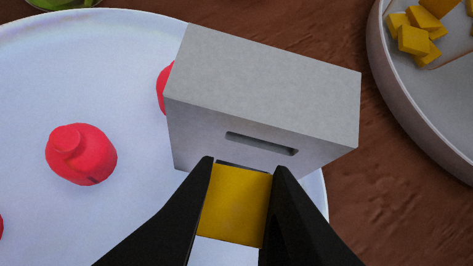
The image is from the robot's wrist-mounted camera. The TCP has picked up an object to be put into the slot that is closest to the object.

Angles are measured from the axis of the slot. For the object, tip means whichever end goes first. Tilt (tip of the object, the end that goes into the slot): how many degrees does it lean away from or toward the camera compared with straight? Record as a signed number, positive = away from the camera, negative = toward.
-4°

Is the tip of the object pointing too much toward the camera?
Yes

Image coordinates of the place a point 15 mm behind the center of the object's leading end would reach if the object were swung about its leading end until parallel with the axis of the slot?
(232, 215)

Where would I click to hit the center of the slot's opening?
(261, 144)

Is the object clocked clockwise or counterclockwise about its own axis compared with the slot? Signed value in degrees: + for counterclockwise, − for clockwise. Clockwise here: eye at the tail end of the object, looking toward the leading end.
7

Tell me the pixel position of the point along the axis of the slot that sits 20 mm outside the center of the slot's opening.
(250, 201)

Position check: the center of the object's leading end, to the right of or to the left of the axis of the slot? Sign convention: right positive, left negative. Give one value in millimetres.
-4.5

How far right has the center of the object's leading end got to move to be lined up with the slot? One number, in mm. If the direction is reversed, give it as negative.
4.5

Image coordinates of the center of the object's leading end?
(242, 169)

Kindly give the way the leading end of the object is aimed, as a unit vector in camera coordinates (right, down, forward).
[0.19, -0.93, 0.32]

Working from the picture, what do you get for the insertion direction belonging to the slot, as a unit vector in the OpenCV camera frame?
[0.21, -0.90, 0.38]

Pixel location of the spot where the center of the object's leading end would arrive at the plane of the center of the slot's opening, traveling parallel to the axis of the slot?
(248, 141)

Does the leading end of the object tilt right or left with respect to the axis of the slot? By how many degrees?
left, 1 degree

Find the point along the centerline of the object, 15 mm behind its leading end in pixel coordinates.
(233, 215)

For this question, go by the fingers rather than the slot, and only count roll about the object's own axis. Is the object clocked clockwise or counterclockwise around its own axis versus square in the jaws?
counterclockwise

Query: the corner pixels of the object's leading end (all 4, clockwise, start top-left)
(208, 160), (277, 174), (274, 177), (209, 164)

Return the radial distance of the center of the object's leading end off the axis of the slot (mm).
4.5 mm
